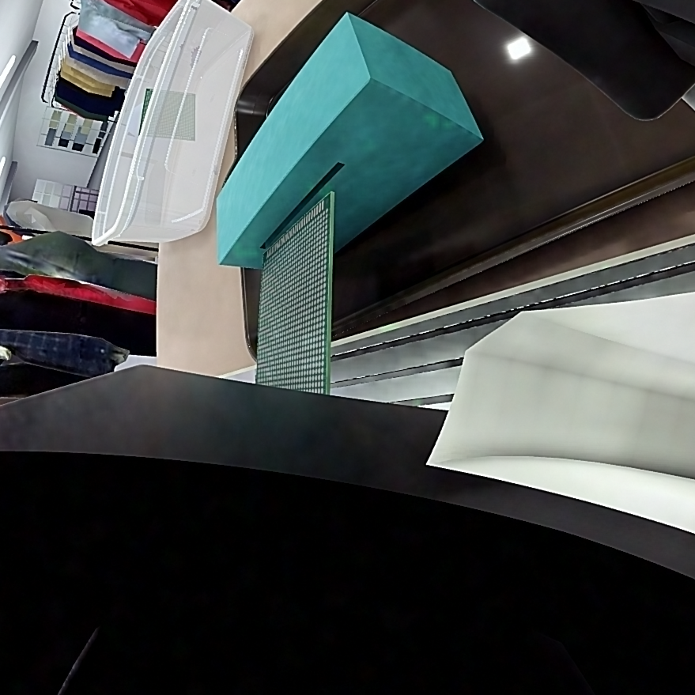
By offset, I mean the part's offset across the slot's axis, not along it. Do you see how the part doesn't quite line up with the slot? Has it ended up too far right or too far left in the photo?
It's ended up too far left.
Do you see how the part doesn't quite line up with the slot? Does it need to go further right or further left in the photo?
It needs to go further right.
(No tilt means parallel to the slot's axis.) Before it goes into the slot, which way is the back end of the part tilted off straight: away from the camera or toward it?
The back end is tilted 4° away from the camera.
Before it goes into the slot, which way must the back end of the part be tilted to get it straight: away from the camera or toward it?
The back end must be tilted 4° toward the camera.
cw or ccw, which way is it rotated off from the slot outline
ccw
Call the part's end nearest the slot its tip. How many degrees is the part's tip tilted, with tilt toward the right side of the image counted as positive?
9°
